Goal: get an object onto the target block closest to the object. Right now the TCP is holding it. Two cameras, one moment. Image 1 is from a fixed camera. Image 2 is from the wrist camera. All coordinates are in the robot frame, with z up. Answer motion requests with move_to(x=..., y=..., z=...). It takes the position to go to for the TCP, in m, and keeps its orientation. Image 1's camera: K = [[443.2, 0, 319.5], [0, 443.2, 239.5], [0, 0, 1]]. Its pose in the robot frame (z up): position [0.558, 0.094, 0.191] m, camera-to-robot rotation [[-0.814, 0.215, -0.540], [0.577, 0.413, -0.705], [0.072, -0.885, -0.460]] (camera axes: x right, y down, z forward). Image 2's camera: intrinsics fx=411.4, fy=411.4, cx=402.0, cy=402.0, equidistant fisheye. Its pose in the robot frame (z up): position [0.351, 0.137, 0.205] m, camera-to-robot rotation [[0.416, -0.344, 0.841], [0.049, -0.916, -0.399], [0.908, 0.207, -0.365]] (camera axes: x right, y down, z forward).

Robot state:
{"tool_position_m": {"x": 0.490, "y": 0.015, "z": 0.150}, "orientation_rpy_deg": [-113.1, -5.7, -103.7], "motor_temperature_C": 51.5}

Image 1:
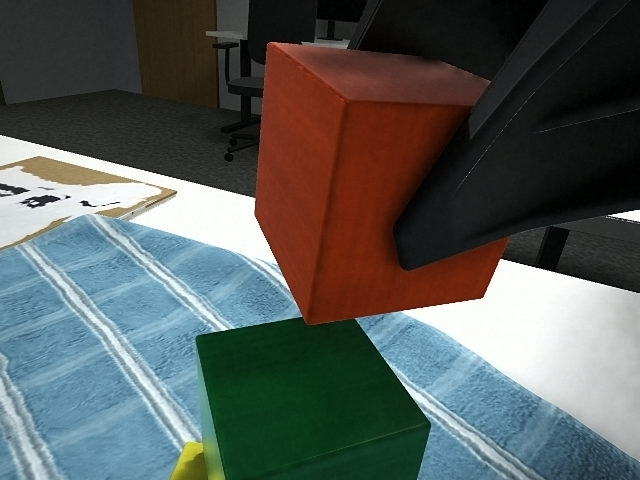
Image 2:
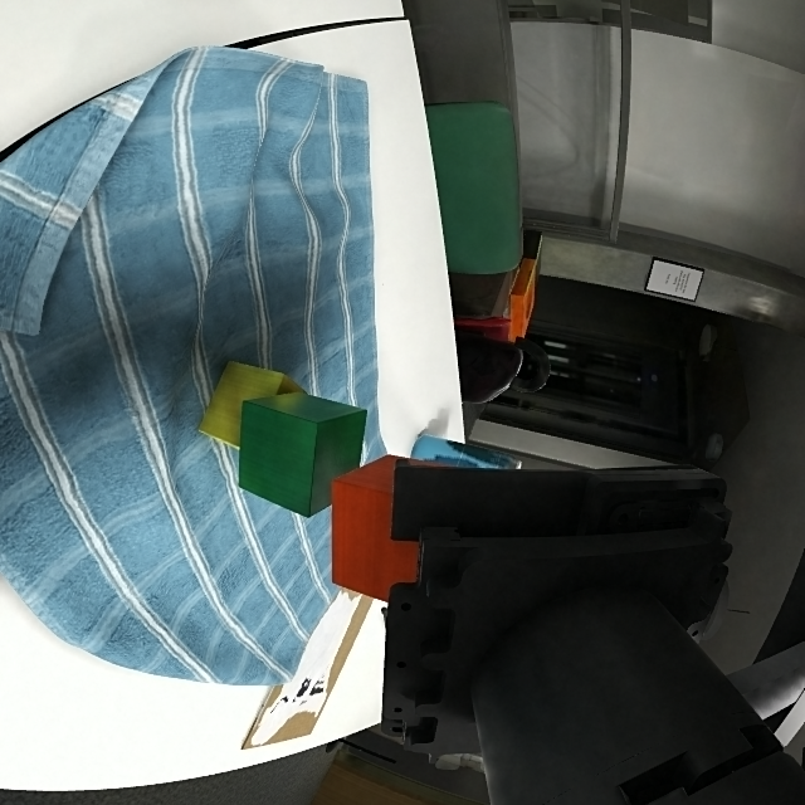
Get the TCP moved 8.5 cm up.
move_to(x=0.490, y=0.015, z=0.235)

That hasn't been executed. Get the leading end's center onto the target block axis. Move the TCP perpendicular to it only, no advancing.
move_to(x=0.514, y=0.024, z=0.150)
